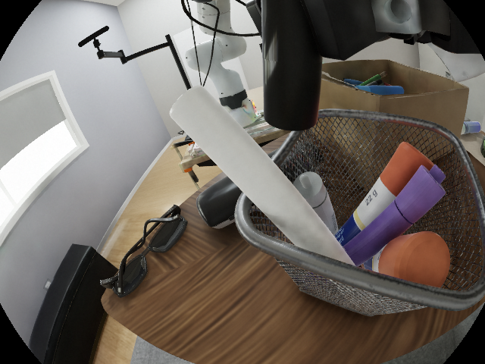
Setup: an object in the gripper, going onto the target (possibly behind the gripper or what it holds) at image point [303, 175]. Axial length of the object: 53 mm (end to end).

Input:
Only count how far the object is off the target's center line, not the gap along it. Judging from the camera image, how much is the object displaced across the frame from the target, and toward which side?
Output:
2 mm toward the left
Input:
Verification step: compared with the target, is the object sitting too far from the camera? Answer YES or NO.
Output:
NO
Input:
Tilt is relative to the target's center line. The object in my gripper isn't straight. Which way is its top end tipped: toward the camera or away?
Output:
Toward the camera.
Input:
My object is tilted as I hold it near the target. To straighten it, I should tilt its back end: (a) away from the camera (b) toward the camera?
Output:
a
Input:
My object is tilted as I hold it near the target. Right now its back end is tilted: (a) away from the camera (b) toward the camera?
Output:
b
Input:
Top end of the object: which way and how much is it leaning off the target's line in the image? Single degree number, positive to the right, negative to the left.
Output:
12.1°
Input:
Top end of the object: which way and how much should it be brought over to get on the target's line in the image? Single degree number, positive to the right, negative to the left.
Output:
-12.1°
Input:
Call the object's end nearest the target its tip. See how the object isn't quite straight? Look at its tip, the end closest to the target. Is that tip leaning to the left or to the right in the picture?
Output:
Left
